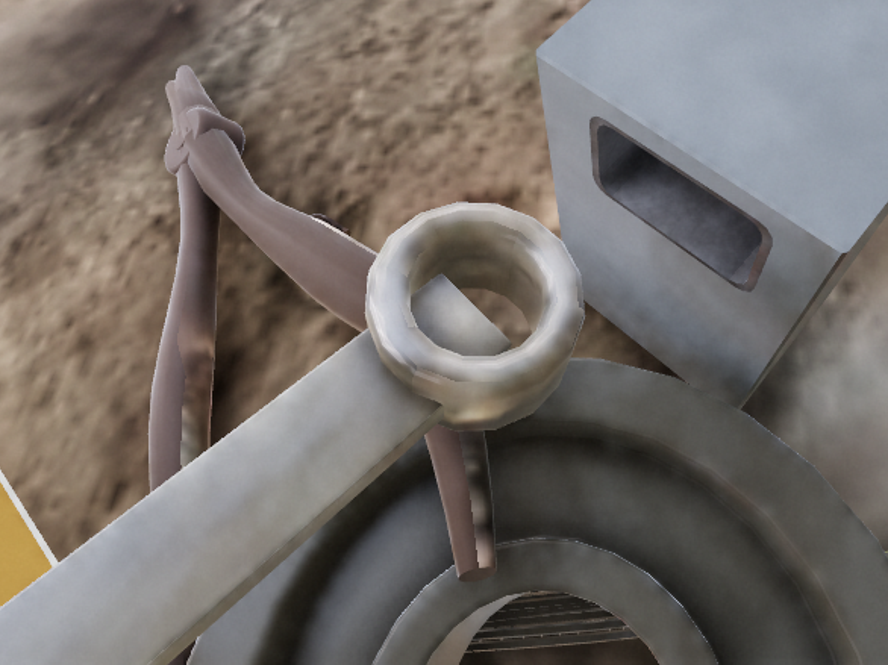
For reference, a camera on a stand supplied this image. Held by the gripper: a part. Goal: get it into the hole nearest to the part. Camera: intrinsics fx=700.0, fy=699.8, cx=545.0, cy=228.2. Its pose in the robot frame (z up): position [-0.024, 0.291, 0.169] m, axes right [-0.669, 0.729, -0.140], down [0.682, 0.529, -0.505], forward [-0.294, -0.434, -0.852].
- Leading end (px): (545, 256)
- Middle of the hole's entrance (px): (672, 206)
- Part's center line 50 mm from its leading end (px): (239, 518)
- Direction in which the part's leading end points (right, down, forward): [0.67, -0.56, 0.49]
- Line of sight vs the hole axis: 65°
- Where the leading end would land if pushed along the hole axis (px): (634, 164)
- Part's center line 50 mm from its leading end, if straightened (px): (274, 536)

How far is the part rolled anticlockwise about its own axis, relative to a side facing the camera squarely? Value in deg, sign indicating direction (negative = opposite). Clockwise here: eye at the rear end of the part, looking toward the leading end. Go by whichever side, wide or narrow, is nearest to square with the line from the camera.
+16

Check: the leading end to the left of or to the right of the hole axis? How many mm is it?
Left, 8.7 mm

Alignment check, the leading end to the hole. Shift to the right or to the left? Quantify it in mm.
Right, 8.7 mm

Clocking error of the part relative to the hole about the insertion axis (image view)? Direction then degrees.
CW 7 deg

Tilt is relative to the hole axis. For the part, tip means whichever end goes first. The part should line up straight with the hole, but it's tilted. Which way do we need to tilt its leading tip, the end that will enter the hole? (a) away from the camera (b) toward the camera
b

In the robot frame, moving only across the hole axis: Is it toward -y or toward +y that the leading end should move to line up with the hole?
+y

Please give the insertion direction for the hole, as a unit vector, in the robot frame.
[-1.00, 0.00, 0.00]

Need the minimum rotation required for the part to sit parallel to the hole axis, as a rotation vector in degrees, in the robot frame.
[0, 13, -1]

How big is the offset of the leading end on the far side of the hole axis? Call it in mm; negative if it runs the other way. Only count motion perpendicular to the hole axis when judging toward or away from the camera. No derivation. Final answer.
-2.1
